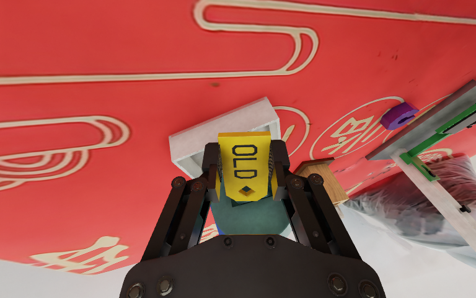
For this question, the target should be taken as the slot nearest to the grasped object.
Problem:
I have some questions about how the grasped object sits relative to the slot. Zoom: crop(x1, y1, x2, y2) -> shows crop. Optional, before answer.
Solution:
crop(140, 100, 270, 230)
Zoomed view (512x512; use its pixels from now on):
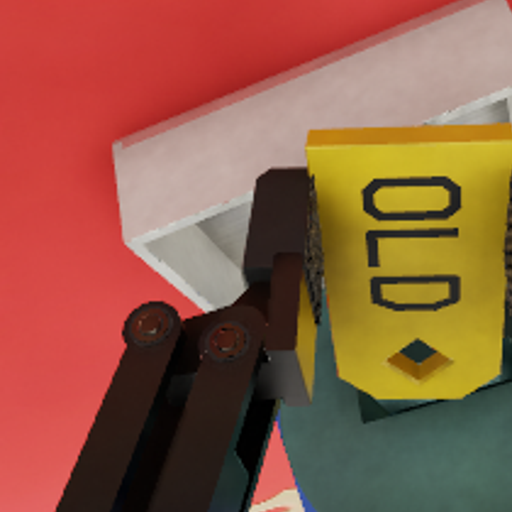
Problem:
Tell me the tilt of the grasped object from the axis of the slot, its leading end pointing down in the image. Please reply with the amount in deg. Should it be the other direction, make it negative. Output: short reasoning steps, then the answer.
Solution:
Leading end at (419, 388)
50 mm back along its center line: (411, 184)
If it were straight, that would be at (338, 290)
The difference has a component of 111.6 px up in the image
At about 6.19 px/mm, that's 111.6 / 6.19 = 18.0 mm
Its rear end leans asin(18.0 / 50) = 21° that way, so its leading end points down in the image
Final answer: +21
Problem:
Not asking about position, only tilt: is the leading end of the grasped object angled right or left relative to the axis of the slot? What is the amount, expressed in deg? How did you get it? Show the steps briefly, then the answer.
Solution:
Leading end at (419, 388)
50 mm back along its center line: (411, 184)
If it were straight, that would be at (338, 290)
The difference has a component of 64.0 px right
At about 6.71 px/mm, that's 64.0 / 6.71 = 9.5 mm
Its rear end leans asin(9.5 / 50) = 11° that way, so its leading end points left
Final answer: left, 11°
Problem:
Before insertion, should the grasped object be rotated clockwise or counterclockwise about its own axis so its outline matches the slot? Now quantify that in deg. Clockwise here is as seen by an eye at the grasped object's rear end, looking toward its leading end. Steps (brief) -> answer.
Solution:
Across its leading end, its midline runs from (370, 389) to (468, 388)
Matched to the slot, that would run from (370, 396) to (467, 381)
So it's rolled about 10° clockwise
Final answer: counterclockwise, 10°
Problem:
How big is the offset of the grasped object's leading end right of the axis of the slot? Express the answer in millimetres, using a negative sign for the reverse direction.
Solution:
-1.8
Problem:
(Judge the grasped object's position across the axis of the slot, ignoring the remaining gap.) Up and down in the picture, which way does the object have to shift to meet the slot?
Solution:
Up
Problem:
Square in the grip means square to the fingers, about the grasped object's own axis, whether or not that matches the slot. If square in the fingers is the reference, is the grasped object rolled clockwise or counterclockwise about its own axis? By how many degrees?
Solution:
clockwise, 1°
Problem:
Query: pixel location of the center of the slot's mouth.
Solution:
(436, 380)
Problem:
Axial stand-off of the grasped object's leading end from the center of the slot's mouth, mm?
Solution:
8.6 mm
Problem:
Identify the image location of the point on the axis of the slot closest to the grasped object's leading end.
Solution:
(428, 368)
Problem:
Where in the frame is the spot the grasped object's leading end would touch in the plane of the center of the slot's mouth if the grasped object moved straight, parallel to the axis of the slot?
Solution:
(428, 400)
